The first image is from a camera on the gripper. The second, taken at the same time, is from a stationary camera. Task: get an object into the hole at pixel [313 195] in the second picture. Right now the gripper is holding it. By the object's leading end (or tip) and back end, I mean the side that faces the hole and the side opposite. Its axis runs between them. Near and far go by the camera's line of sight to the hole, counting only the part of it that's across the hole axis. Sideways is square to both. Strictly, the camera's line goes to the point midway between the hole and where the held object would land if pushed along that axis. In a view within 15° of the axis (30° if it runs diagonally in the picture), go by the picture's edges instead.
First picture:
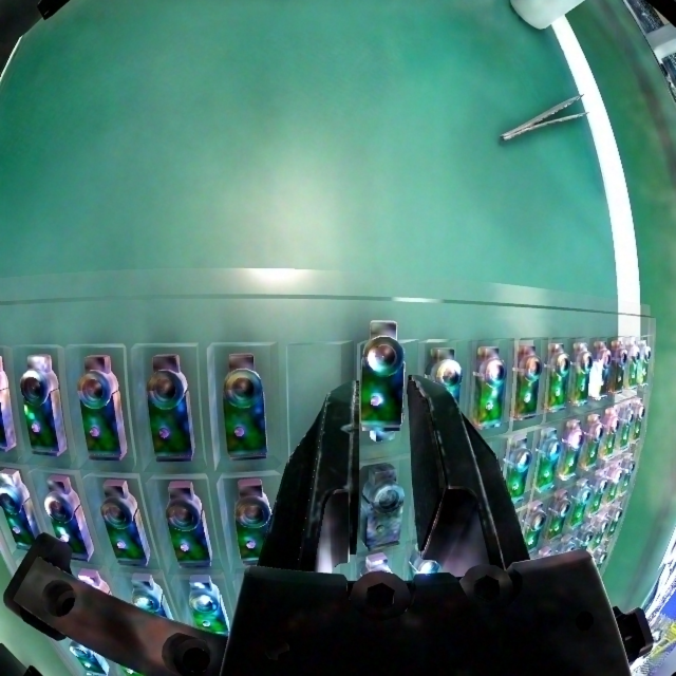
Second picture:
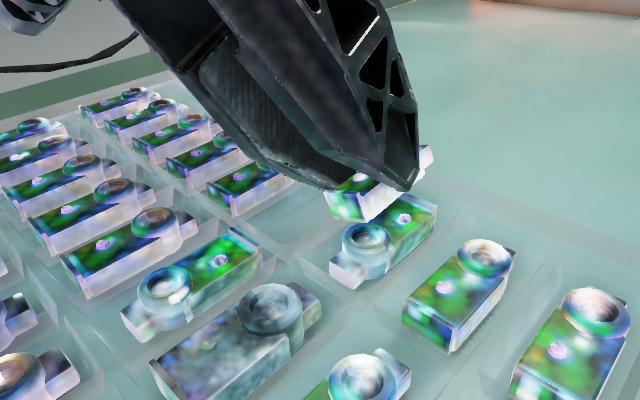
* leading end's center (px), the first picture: (381, 372)
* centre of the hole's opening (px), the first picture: (320, 405)
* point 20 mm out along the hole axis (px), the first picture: (339, 422)
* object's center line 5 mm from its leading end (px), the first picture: (382, 376)
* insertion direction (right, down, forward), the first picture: [-0.29, -0.04, 0.96]
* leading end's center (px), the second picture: (389, 189)
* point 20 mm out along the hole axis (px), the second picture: (309, 131)
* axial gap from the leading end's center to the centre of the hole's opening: 4.7 mm
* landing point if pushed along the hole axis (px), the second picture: (388, 203)
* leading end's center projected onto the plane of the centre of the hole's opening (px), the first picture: (375, 370)
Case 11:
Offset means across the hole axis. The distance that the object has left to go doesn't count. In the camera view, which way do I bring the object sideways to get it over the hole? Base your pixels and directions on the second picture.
To the left
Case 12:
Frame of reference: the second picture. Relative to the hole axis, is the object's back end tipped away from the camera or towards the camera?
away
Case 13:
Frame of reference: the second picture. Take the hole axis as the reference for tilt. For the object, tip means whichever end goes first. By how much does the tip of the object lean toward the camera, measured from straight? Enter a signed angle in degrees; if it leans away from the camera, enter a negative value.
11°
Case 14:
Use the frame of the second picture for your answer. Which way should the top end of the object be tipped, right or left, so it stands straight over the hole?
It should be tipped right.
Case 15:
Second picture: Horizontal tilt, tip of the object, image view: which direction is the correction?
Left
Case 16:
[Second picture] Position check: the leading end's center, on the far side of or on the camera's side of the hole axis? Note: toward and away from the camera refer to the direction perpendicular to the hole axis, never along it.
camera's side
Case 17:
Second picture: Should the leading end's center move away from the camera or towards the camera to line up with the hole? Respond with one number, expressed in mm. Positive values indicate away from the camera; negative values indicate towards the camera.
4.5
